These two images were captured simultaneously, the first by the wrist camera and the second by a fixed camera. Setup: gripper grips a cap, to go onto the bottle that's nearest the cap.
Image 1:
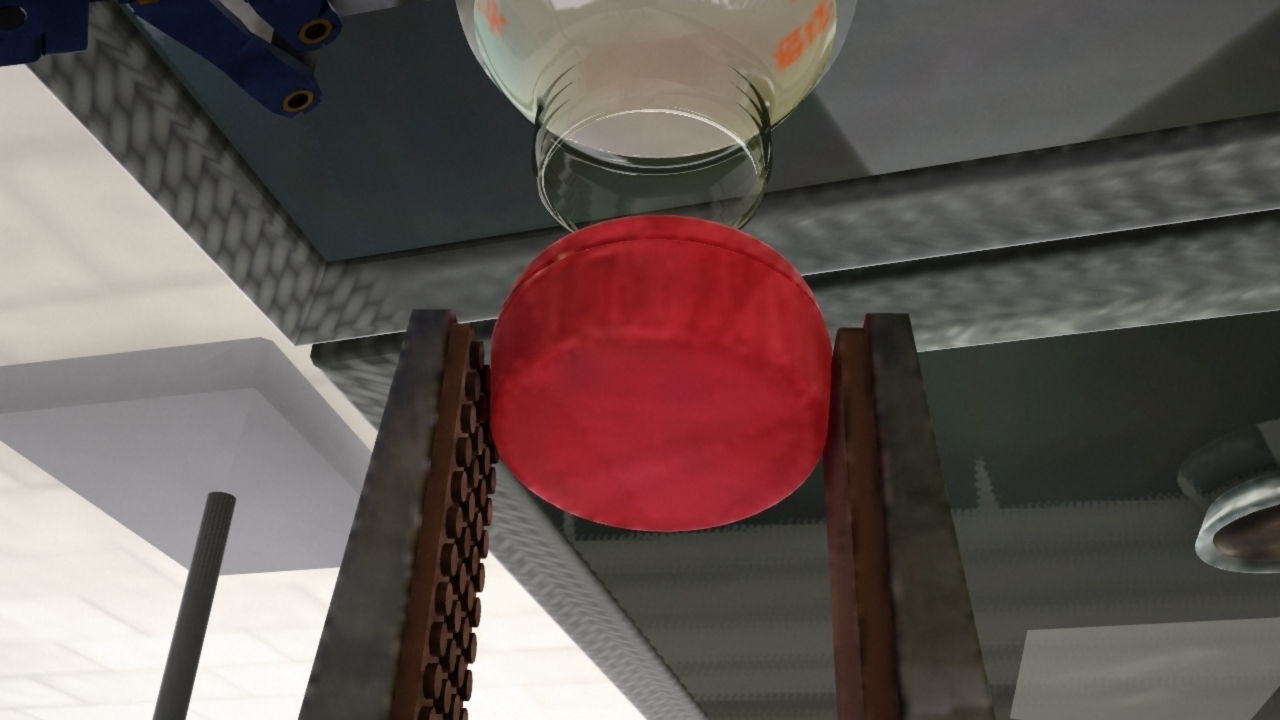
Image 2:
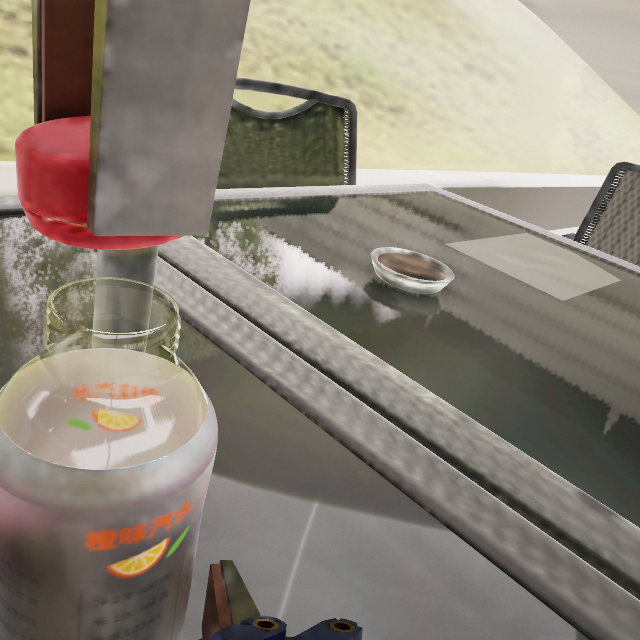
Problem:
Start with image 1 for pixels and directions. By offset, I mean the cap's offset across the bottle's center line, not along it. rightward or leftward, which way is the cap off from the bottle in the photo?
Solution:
rightward
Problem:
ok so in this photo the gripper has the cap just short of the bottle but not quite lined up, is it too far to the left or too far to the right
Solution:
too far to the right
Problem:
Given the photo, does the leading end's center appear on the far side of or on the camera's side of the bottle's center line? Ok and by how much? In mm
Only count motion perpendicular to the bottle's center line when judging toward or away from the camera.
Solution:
far side, 0.2 mm
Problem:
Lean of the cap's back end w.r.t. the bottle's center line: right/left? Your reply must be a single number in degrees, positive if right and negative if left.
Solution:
-1
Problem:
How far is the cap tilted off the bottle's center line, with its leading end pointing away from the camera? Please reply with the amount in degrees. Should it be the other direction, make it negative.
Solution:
9
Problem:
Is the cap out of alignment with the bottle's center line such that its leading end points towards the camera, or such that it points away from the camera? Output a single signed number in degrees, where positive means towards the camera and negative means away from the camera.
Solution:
-9
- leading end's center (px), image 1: (662,325)
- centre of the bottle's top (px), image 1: (651,187)
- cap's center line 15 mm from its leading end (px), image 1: (658,424)
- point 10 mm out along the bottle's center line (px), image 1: (650,248)
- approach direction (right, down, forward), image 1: [0.02, -0.84, 0.53]
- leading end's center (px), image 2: (120,216)
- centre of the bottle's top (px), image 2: (115,303)
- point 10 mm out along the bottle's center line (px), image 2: (118,265)
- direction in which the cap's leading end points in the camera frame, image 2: [-0.10, 0.84, 0.54]
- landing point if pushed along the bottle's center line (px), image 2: (114,300)
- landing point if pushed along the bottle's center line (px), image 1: (663,188)
